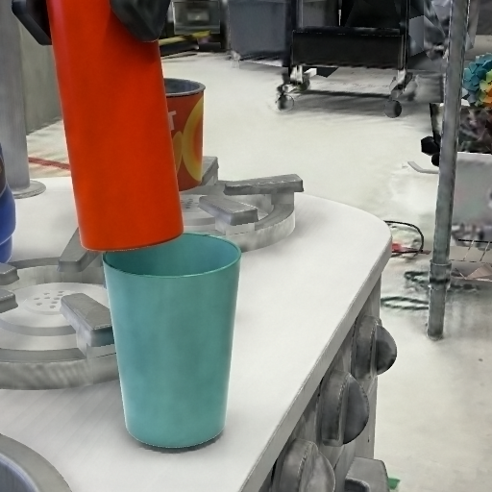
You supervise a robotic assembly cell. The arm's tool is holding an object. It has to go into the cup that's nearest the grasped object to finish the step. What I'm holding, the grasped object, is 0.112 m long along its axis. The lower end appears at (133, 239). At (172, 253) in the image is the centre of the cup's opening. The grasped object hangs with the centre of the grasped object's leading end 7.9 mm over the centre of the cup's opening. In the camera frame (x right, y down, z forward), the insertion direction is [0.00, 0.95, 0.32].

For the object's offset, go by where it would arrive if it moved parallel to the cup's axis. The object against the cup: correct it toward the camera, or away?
away
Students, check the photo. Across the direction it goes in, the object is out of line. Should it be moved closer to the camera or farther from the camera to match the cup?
Farther
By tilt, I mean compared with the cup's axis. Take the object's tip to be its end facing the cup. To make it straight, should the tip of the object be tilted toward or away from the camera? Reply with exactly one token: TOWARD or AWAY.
AWAY
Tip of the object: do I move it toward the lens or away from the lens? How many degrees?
Away from the lens, 7°
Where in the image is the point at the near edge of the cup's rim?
(174, 276)
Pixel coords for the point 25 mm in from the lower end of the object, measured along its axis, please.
(123, 166)
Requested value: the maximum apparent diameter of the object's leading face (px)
104 px
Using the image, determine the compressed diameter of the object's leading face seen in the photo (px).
20 px
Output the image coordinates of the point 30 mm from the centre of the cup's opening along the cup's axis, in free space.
(170, 169)
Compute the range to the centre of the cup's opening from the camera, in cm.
34.4 cm
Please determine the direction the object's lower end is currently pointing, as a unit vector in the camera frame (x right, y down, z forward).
[0.11, 0.97, 0.21]
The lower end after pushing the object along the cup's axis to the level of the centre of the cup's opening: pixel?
(134, 261)
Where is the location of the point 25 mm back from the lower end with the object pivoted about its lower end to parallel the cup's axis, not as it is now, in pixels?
(130, 167)
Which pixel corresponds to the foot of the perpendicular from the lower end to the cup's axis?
(171, 231)
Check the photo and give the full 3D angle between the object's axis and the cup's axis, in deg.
9°
